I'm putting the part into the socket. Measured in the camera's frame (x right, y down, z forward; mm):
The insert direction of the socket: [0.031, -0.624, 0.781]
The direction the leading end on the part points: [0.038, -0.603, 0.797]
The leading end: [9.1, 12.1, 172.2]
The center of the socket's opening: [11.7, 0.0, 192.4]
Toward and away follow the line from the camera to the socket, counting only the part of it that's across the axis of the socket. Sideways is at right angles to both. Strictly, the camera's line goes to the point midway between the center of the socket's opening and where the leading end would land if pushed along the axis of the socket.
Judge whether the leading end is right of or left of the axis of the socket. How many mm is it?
1.7 mm left

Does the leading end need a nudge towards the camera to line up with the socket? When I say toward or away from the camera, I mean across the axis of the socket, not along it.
no

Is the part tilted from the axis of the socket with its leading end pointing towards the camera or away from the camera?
away
